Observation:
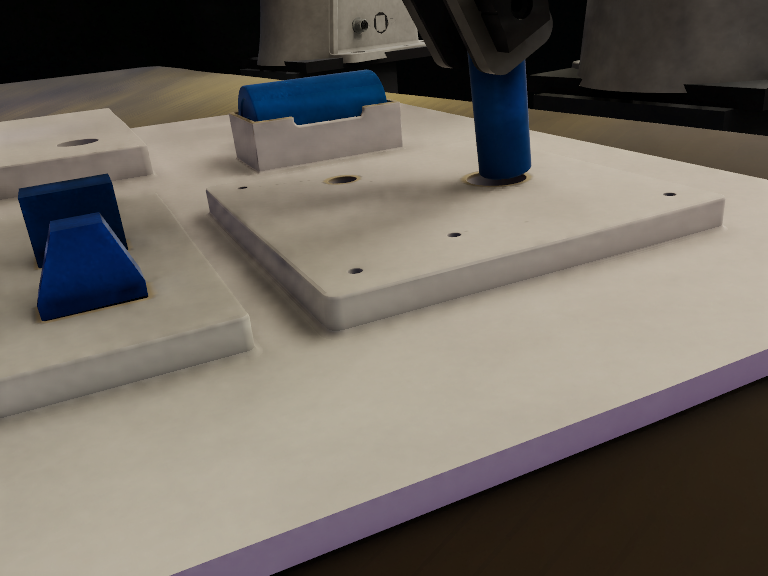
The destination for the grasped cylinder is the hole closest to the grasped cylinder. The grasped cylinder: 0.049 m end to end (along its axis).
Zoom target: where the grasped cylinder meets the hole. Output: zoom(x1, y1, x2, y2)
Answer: zoom(400, 20, 590, 210)
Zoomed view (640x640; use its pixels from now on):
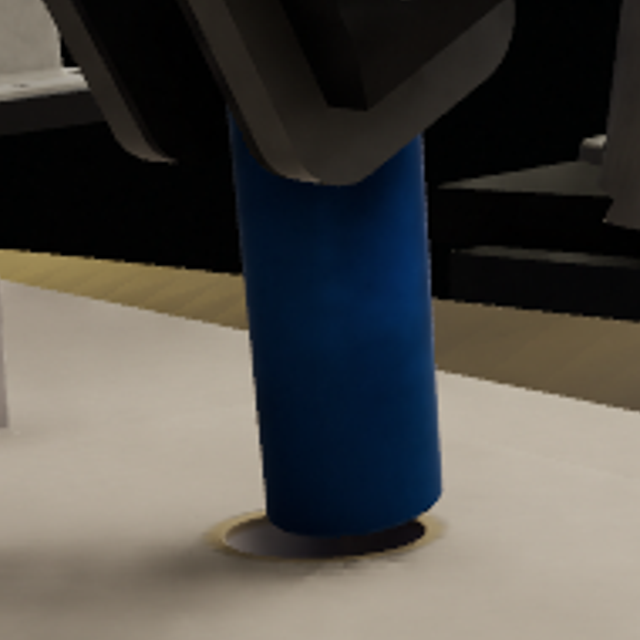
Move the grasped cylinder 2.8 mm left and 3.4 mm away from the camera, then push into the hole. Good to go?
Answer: No. Swing the grasped cylinder's upper end 4 degrees right and 6 degrees away from the camera, pivoting on its leading end. Then make that move, and push it straight in.
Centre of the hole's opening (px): [323, 531]
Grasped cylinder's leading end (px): [355, 509]
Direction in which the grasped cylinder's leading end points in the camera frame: [0.16, 0.87, 0.46]
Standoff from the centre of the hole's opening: 2.8 mm
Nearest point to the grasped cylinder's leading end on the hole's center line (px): [323, 501]
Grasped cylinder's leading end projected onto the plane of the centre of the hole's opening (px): [355, 540]
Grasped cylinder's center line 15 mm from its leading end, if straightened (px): [353, 337]
